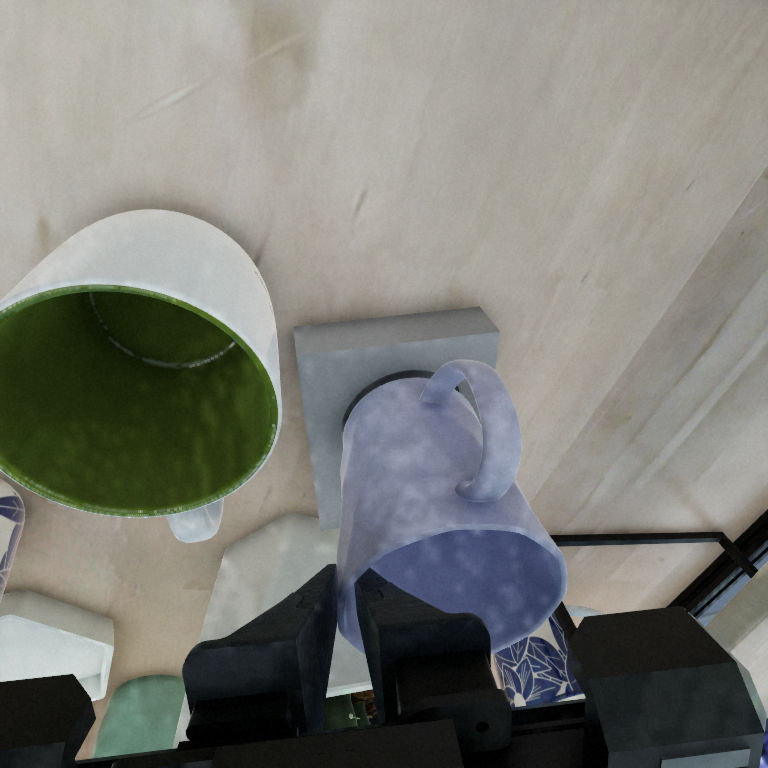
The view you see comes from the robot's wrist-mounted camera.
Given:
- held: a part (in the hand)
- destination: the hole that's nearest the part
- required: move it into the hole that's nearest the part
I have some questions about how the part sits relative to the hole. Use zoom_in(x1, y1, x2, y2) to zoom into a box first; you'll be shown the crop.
zoom_in(160, 240, 600, 680)
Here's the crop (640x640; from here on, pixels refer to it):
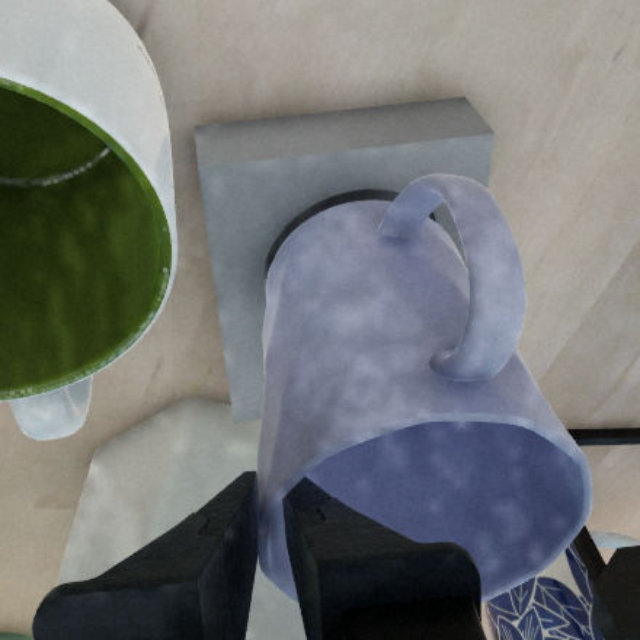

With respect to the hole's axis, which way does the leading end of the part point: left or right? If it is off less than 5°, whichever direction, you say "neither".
neither

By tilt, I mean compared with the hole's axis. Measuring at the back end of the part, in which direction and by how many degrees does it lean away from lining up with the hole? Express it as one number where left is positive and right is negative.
+4°

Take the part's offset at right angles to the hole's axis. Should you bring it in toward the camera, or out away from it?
Out away from it

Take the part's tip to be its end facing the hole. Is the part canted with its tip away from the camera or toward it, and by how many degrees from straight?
Tip away from the camera, 2°

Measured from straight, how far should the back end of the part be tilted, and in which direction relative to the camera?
2°, away from the camera
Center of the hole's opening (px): [357, 268]
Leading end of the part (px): [362, 278]
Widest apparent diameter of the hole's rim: 188 px
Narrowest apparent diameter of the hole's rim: 142 px
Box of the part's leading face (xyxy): [268, 199, 453, 346]
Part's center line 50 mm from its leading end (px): [388, 380]
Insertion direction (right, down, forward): [-0.20, -0.56, 0.81]
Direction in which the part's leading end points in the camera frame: [-0.12, -0.55, 0.83]
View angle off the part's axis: 40°
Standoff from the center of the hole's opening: 12.8 mm
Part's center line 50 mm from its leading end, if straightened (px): [400, 381]
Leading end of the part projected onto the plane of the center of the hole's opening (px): [354, 256]
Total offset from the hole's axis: 6.2 mm
